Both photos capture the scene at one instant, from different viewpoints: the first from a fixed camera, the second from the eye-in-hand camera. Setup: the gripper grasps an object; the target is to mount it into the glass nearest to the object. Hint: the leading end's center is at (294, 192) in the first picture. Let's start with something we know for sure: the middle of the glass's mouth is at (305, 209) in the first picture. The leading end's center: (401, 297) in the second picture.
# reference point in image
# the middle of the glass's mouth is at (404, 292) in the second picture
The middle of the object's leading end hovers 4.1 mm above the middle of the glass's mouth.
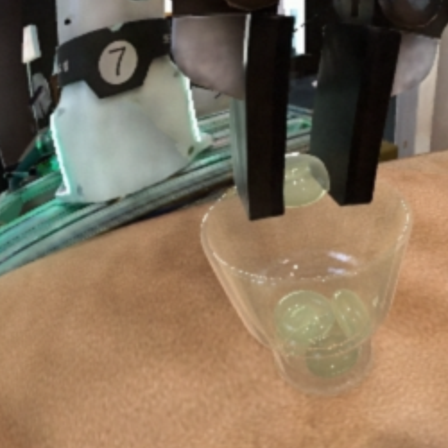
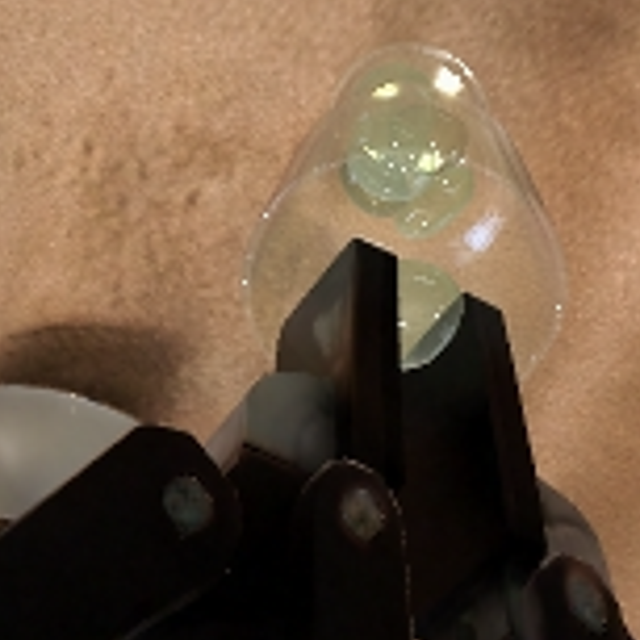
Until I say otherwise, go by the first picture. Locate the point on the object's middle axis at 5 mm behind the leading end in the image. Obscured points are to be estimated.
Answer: (293, 173)

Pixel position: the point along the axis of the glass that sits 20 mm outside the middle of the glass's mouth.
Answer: (299, 127)

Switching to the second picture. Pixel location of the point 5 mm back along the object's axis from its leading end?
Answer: (401, 322)

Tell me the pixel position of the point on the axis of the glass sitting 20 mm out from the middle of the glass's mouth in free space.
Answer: (402, 391)

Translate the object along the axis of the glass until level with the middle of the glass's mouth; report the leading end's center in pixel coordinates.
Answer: (401, 279)

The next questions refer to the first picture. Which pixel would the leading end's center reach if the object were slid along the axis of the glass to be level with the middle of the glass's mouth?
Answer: (295, 208)

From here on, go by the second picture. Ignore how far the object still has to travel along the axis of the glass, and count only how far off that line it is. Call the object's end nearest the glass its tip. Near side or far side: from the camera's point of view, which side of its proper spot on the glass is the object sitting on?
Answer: Near side

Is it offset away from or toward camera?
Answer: Toward

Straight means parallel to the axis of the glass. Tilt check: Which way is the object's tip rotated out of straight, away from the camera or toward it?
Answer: The tip is rotated 2° toward the camera.

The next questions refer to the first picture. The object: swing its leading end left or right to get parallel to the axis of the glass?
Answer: right

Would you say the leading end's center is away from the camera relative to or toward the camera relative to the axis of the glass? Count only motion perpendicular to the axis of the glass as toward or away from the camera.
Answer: away

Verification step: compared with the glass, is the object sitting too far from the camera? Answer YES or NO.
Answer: YES
